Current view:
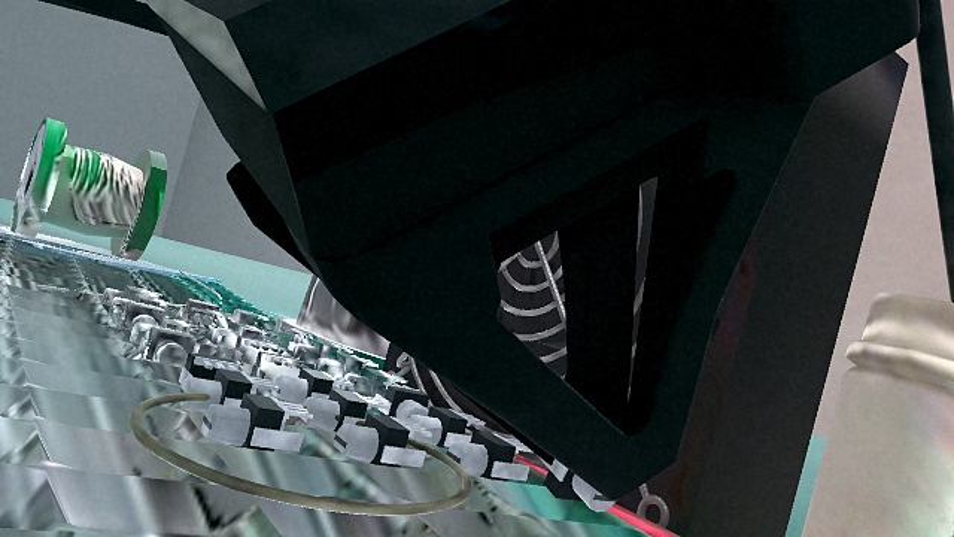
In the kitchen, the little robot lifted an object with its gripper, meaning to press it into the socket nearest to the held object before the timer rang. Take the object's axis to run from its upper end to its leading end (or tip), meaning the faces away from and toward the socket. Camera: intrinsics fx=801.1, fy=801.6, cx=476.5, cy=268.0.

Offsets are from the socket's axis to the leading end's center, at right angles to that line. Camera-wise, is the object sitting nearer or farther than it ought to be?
farther
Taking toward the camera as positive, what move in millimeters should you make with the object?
2.5 mm
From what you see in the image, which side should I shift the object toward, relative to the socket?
The left
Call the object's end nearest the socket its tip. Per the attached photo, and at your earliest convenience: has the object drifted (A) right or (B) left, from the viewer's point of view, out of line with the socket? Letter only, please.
A
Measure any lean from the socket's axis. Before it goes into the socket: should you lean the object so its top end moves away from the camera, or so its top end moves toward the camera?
away
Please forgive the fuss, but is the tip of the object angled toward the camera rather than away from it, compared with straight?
No
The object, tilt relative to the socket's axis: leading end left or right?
left
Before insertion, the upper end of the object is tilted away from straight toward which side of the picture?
Right
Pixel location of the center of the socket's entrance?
(553, 503)
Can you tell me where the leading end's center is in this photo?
(569, 492)
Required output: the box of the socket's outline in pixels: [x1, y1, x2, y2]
[475, 479, 633, 527]
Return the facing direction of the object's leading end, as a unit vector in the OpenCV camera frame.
[-0.37, 0.91, 0.20]
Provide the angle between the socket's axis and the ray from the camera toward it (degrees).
77°
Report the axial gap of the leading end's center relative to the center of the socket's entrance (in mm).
2.2 mm
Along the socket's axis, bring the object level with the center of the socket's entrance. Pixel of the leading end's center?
(566, 504)
